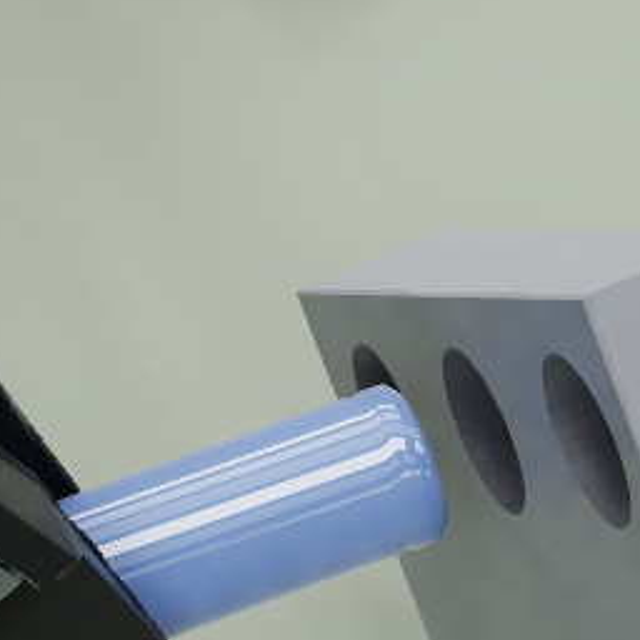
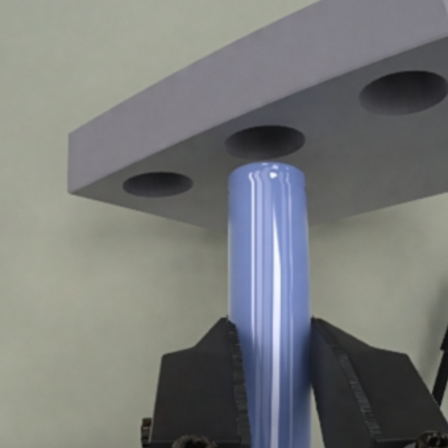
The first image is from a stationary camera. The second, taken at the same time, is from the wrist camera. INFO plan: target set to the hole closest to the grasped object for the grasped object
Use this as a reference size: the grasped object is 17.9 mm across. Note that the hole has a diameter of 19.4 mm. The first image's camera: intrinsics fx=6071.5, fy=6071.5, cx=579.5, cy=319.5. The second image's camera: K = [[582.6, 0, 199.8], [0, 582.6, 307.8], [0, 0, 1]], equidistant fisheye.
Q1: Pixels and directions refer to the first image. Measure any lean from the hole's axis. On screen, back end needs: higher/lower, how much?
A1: Lower, 3°
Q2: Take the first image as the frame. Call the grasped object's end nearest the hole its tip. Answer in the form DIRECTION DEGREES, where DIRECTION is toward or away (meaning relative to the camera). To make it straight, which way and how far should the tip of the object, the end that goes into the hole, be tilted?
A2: away 2
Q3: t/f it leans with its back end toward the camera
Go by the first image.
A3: false
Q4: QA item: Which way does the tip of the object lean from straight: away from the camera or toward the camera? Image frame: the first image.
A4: The tip leans 2° toward the camera.
